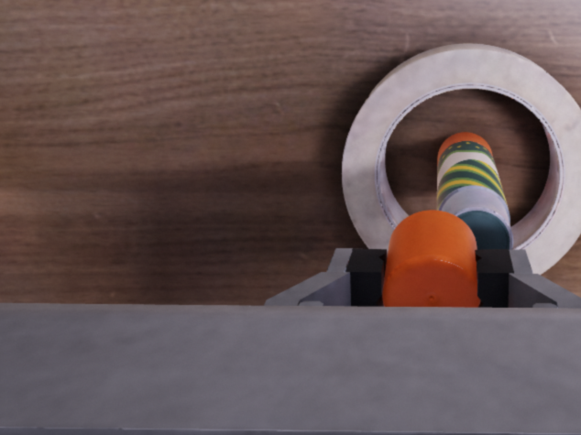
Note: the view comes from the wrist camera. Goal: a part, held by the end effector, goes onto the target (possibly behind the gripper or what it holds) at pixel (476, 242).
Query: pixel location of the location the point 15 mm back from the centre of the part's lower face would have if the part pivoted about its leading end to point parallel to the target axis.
[432, 271]
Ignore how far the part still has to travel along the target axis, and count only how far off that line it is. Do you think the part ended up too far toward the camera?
Yes
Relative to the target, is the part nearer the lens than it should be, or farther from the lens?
Nearer
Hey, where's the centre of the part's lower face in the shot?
[432, 248]
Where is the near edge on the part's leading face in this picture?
[429, 209]
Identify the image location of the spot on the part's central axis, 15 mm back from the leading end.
[432, 278]
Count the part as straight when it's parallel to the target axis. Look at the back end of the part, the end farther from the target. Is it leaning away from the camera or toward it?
Away
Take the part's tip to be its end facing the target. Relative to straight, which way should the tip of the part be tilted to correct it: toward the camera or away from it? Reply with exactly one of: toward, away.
away
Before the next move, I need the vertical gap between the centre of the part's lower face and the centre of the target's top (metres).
0.0155
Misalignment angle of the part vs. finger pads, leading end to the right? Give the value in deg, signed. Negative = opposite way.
0
